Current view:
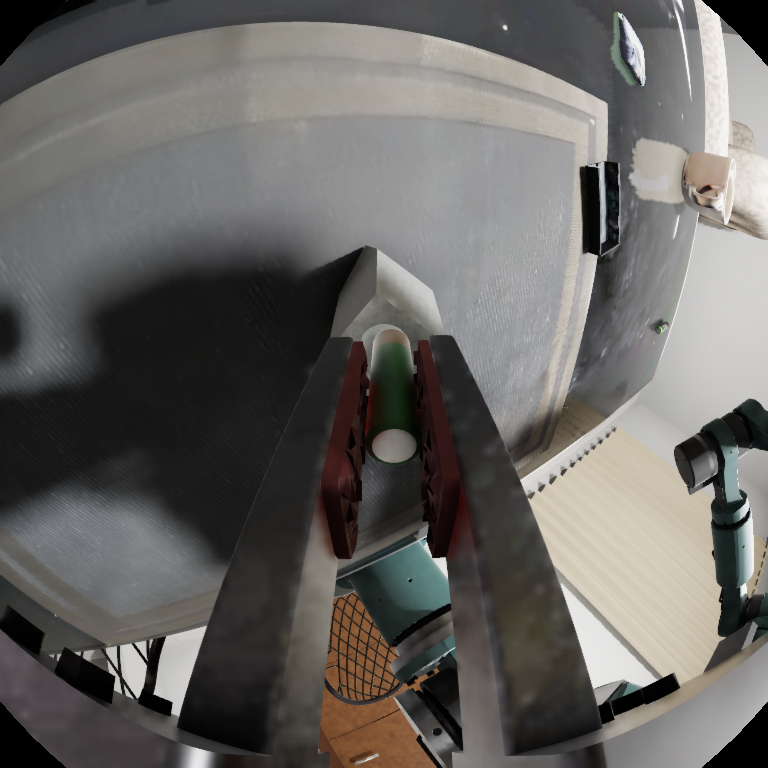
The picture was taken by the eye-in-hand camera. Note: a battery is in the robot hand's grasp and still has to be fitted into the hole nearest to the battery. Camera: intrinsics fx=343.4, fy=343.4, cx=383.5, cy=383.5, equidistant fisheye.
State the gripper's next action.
Tilt the battery's rear end 11° away from the camera, pivoting on its leading end. Shift the battery 2.1 mm left and 3.8 mm away from the camera. Then guide it straight in.
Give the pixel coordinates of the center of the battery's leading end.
x=391, y=343
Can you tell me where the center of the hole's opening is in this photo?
x=384, y=344
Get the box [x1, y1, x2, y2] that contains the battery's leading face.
[373, 327, 408, 359]
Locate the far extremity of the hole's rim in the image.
x=384, y=362
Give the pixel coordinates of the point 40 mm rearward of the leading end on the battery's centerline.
x=393, y=431
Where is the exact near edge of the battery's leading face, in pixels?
x=390, y=326
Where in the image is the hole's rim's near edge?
x=383, y=324
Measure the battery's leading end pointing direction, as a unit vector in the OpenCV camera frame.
[0.01, -0.50, 0.86]
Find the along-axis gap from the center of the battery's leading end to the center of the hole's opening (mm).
5.2 mm
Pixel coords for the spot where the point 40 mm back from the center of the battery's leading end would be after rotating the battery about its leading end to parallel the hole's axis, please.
x=396, y=458
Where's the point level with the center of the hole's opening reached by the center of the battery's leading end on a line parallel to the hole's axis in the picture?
x=390, y=333
